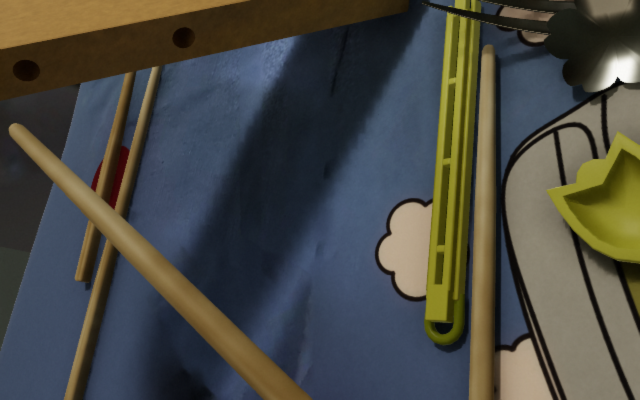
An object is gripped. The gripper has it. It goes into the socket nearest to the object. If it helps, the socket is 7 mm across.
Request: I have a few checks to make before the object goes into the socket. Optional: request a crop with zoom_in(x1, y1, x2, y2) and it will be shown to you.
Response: zoom_in(0, 10, 200, 210)
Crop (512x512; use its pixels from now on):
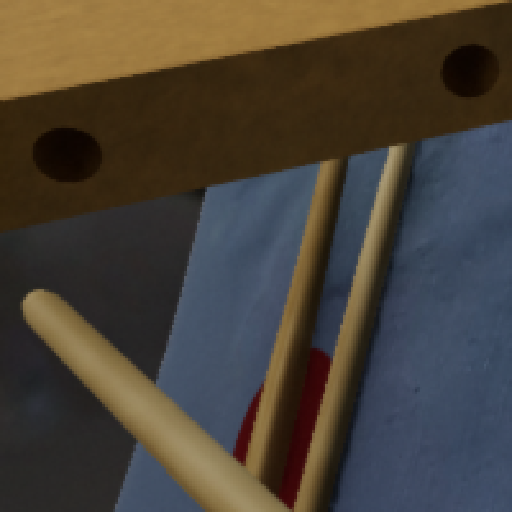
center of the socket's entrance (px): [67, 155]
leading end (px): [36, 302]
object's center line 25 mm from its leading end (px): [182, 447]
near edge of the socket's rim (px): [64, 127]
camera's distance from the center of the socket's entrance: 19.2 cm
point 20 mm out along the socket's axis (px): [83, 256]
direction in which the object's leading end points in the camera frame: [-0.73, -0.57, 0.38]
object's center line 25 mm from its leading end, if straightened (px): [56, 472]
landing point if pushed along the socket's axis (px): [17, 138]
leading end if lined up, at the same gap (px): [93, 318]
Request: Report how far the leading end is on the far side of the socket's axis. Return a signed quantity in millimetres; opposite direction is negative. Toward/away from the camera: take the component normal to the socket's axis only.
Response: -2.3
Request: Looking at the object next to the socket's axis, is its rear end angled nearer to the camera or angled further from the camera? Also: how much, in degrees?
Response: further, 1°
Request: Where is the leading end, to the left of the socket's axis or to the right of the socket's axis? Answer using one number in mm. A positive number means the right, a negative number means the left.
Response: -4.8
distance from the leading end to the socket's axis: 5.3 mm
